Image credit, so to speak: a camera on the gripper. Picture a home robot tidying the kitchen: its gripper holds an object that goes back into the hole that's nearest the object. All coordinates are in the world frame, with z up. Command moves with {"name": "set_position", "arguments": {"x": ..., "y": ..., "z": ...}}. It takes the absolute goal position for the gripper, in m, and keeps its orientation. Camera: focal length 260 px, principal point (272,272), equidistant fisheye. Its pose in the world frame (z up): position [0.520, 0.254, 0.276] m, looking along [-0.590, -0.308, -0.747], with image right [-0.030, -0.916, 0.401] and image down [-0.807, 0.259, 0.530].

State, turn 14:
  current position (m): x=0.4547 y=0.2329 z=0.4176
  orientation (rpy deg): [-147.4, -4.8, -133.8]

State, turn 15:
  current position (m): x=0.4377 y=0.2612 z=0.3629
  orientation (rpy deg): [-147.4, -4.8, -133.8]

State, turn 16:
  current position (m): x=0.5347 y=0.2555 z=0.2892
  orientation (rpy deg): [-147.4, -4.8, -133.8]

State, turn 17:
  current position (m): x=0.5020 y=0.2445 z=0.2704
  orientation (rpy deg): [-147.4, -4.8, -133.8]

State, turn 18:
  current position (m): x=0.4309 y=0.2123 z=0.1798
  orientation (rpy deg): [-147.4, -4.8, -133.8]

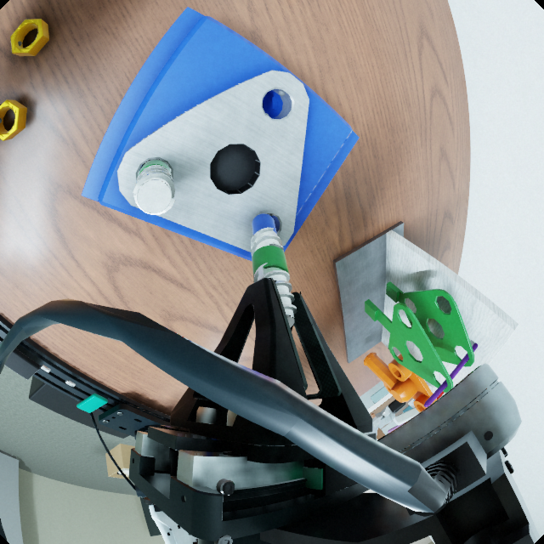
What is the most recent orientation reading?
[-147.4, -4.8, -133.8]
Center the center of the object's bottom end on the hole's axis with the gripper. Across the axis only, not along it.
{"name": "set_position", "arguments": {"x": 0.4223, "y": 0.2071, "z": 0.1798}}
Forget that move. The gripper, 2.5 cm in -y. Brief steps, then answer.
Now at x=0.4309 y=0.2123 z=0.1798
Move by x=0.0000 y=-0.0250 z=0.0000
x: 0.4309 + 0.0000 = 0.4309
y: 0.2123 - 0.0250 = 0.1873
z: 0.1798 + 0.0000 = 0.1798
=> {"name": "set_position", "arguments": {"x": 0.4309, "y": 0.1873, "z": 0.1798}}
